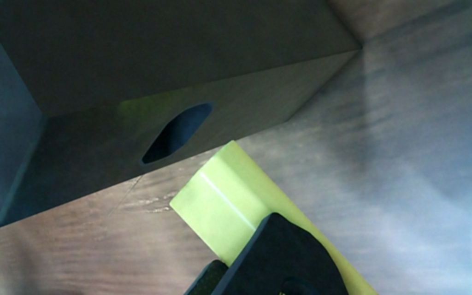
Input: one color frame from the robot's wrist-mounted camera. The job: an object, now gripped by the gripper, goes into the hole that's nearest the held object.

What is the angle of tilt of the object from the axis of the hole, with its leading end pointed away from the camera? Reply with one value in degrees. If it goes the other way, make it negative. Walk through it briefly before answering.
If it were straight, the object would be seen about 77° from end-on
It's seen about 86° from end-on
Its rear end leans 86 - 77 = 9° farther from the camera, so its leading end points closer to the camera
So: -9
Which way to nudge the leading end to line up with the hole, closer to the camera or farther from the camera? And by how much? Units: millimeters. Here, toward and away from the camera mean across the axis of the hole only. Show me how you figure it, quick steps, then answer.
Leading end at x=199, y=172, hole at x=176, y=134
Gap along the axis ≈ 14.1 mm
Pushed straight in, it lands at x=168, y=125
Its miss has a component of 11.8 px closer to the camera
Scale that way ≈ 1.26 px/mm
Offset = 11.8 / 1.26 = 9.4 mm
So: 9.4 mm farther
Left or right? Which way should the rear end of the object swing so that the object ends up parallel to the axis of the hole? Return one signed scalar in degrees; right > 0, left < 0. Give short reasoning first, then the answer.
Leading end at x=199, y=172
10 mm back along its center line: x=228, y=203
If it were straight, that would be at x=222, y=207
The difference has a component of 7.3 px right
At about 4.27 px/mm, that's 7.3 / 4.27 = 1.7 mm
Its rear end leans asin(1.7 / 10) = 10° that way, so its leading end points left
So: -10
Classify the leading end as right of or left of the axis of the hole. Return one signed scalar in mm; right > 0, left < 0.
-0.5
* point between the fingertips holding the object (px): x=262, y=251
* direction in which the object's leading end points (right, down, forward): [-0.69, -0.72, 0.06]
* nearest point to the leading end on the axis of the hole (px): x=205, y=178
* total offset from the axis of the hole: 9.3 mm
